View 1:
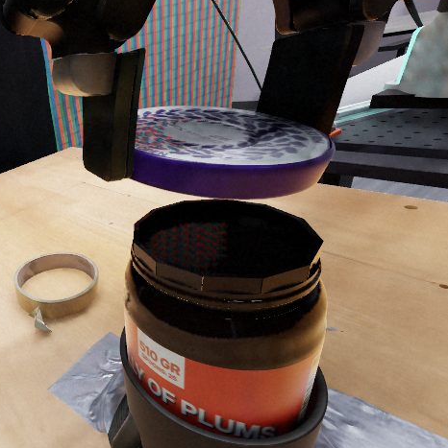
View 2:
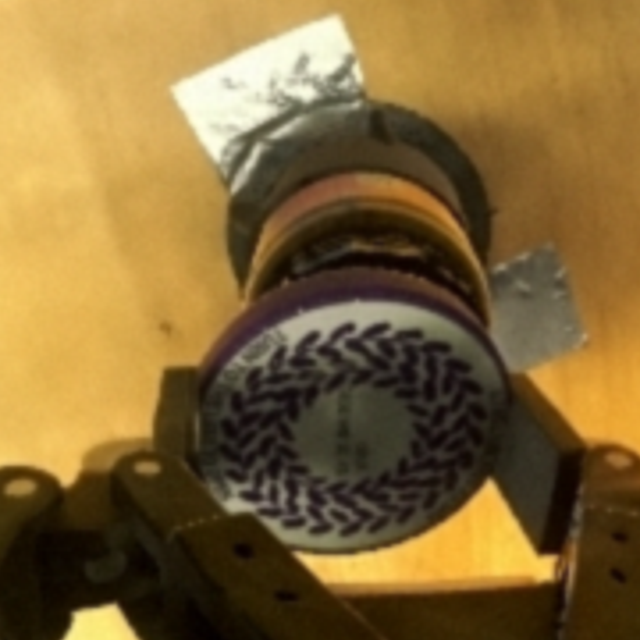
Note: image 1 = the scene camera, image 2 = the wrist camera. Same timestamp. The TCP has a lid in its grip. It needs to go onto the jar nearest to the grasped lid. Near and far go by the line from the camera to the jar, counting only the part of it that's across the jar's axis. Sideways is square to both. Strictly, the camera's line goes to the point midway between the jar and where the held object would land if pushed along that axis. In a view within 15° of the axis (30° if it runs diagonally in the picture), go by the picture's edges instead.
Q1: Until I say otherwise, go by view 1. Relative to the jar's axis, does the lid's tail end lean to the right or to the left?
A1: Right

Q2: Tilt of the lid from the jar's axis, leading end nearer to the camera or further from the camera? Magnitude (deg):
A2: 1° further

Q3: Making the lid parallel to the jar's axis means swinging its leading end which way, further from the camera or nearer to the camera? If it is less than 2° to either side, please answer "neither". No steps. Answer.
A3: neither

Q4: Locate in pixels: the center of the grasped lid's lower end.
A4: [194, 156]

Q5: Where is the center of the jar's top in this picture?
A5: [214, 231]

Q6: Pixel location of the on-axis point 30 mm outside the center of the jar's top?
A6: [219, 157]

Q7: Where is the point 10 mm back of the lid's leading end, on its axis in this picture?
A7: [202, 128]

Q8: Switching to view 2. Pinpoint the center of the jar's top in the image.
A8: [371, 368]

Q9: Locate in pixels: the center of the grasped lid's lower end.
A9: [347, 410]

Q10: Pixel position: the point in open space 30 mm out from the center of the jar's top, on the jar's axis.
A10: [376, 425]

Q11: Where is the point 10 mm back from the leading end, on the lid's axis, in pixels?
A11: [355, 440]

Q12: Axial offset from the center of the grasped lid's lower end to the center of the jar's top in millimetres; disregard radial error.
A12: 31.3 mm

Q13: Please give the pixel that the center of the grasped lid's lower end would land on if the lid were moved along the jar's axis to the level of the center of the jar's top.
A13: [346, 352]

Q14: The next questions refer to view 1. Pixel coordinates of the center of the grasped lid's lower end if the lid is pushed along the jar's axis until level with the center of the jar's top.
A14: [192, 231]

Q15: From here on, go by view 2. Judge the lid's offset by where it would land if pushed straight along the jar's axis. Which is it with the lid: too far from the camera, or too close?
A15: Too close to the camera, 4.6 mm.

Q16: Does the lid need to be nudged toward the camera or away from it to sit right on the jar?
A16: Away from it

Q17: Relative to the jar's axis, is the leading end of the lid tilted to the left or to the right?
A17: Left

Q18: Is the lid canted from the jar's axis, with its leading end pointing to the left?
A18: Yes

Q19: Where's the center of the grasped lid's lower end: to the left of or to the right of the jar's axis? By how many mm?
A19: 5.7 mm left

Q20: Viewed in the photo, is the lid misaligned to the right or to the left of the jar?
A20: Left
